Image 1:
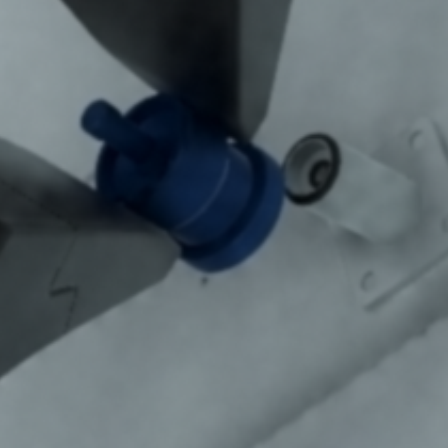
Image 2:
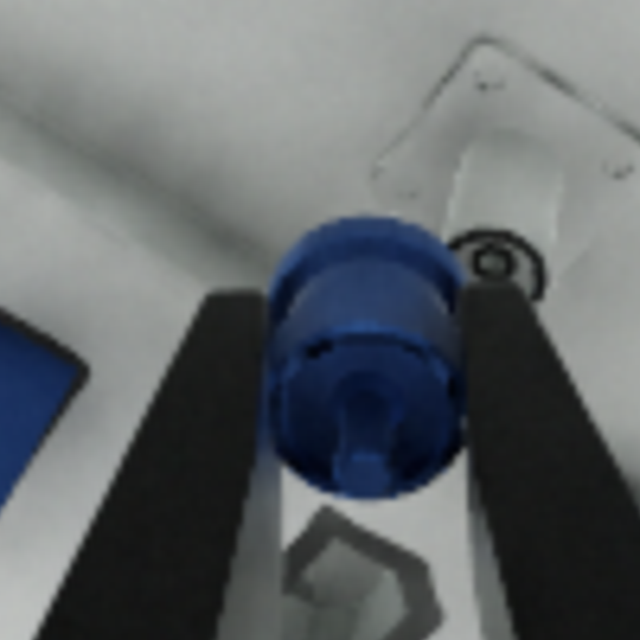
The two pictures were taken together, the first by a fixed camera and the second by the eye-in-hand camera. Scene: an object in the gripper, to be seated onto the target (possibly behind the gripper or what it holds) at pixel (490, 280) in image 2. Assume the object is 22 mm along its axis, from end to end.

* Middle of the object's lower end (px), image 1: [235, 213]
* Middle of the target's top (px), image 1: [307, 167]
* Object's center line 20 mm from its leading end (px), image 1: [108, 124]
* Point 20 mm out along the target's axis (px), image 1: [182, 104]
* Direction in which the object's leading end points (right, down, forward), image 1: [0.62, 0.46, 0.64]
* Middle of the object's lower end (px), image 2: [370, 304]
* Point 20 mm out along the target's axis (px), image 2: [458, 443]
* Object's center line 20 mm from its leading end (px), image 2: [366, 458]
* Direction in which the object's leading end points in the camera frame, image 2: [-0.09, -0.47, 0.88]
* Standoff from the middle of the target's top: 5.6 mm
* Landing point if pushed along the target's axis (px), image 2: [382, 262]
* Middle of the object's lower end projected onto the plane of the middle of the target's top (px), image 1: [269, 229]
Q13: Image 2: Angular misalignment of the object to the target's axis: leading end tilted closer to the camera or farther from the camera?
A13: Farther
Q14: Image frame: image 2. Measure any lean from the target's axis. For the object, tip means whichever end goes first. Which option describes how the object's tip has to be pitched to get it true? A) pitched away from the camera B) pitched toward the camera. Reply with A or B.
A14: B
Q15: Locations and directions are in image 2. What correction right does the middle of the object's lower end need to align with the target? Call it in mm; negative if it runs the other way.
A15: 8.0
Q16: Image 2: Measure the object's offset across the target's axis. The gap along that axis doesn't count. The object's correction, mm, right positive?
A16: 8.0 mm
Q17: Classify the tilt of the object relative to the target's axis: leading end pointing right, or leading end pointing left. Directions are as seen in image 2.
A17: Left
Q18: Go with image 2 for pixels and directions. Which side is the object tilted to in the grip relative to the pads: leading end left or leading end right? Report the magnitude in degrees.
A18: 0 deg
